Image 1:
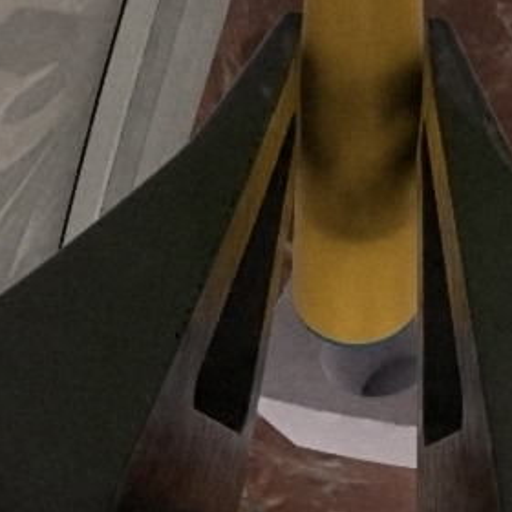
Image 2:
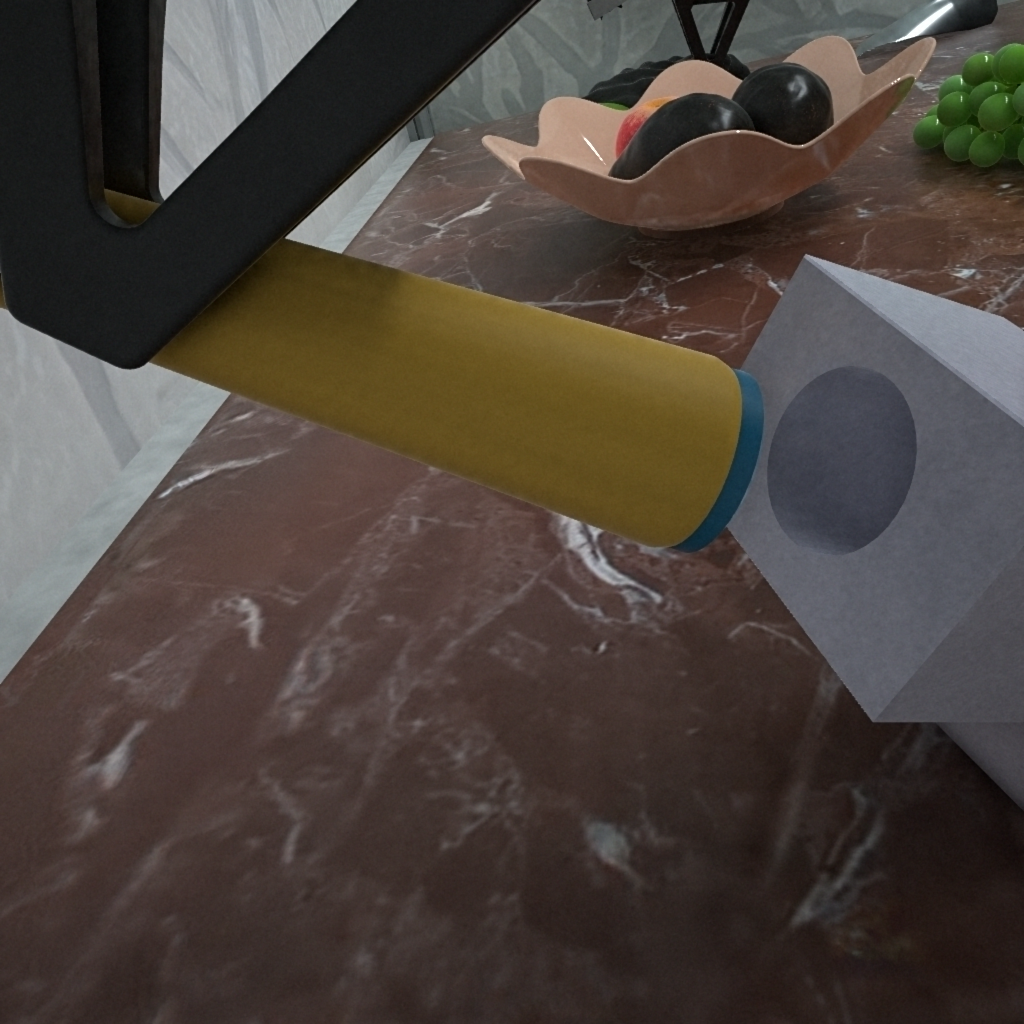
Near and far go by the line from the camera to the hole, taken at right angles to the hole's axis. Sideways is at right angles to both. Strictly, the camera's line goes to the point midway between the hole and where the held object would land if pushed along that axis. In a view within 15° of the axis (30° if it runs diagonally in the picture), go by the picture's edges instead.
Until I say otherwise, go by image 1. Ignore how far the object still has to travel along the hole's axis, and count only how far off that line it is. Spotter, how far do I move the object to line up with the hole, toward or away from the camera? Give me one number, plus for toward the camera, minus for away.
+3 mm

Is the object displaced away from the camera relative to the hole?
Yes

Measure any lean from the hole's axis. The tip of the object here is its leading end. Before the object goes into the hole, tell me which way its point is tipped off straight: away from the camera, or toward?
Away

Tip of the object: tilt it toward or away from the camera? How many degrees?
Toward, 10°

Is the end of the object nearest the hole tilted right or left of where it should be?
left
